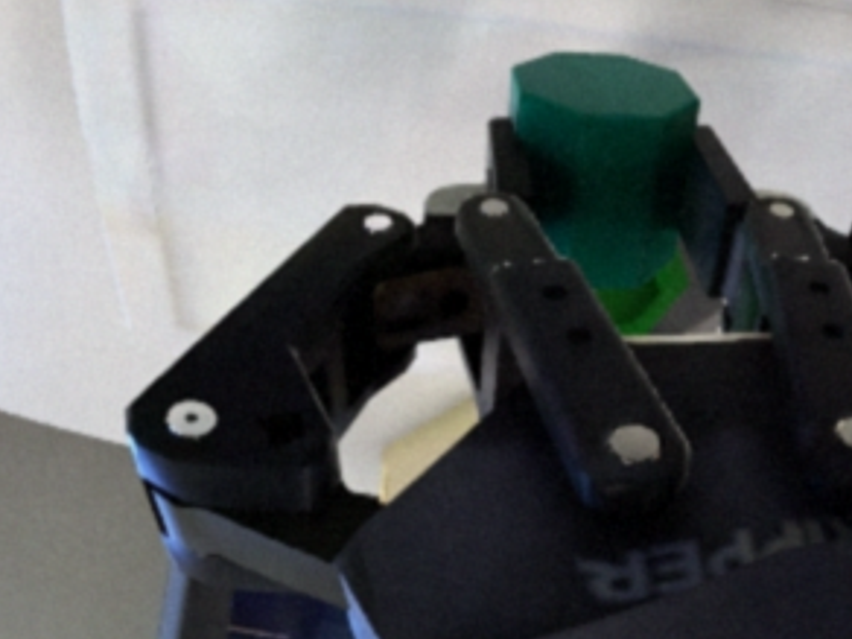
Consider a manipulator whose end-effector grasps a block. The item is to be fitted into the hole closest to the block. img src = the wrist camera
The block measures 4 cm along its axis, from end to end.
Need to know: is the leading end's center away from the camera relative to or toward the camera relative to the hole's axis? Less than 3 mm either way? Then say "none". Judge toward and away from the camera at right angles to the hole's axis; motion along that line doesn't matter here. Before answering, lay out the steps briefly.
Leading end at (586, 243), hole at (586, 261)
Gap along the axis ≈ 11.8 mm
Pushed straight in, it lands at (583, 276)
Its miss has a component of 15.5 px toward the camera
Scale that way ≈ 3.11 px/mm
Offset = 15.5 / 3.11 = 5.0 mm
Answer: toward
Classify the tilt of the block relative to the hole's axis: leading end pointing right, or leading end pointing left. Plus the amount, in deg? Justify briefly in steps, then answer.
Leading end at (586, 243)
30 mm back along its center line: (600, 124)
If it were straight, that would be at (594, 143)
The difference has a component of 4.6 px right
At about 4.79 px/mm, that's 4.6 / 4.79 = 1.0 mm
Its back end leans asin(1.0 / 30) = 2° that way, so its leading end points left
Answer: left, 2 degrees
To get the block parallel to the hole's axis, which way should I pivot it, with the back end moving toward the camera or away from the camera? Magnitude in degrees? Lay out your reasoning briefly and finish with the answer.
Leading end at (586, 243)
30 mm back along its center line: (600, 124)
If it were straight, that would be at (594, 143)
The difference has a component of 23.9 px away from the camera
At about 3.04 px/mm, that's 23.9 / 3.04 = 7.9 mm
Its back end leans asin(7.9 / 30) = 15° that way, so its leading end points toward the camera
Answer: toward, 15 degrees
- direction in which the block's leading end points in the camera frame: [-0.05, 0.91, 0.41]
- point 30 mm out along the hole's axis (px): (594, 170)
